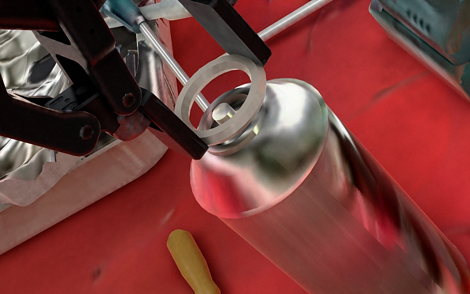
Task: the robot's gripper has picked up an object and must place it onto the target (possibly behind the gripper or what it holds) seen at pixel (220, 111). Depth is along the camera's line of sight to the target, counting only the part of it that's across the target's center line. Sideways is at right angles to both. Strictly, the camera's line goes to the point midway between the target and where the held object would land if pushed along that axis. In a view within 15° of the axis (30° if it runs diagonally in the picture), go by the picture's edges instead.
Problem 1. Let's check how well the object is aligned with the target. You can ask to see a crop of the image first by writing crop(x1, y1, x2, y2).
crop(160, 60, 300, 200)
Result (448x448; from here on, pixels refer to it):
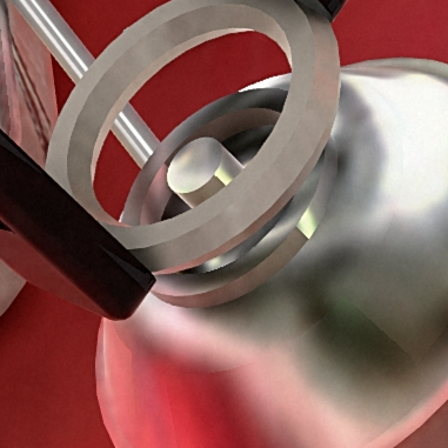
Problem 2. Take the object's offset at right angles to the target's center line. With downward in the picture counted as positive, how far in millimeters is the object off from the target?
-3 mm
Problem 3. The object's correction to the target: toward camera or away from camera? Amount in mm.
Away from camera, 3 mm.
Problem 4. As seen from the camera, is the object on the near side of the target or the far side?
near
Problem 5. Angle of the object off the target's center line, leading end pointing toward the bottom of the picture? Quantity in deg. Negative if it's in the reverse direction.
1
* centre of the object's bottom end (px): (203, 139)
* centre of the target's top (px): (194, 164)
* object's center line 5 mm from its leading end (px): (180, 115)
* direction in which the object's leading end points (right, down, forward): [0.54, 0.53, 0.66]
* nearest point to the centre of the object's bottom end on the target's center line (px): (176, 147)
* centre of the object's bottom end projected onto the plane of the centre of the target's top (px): (220, 157)
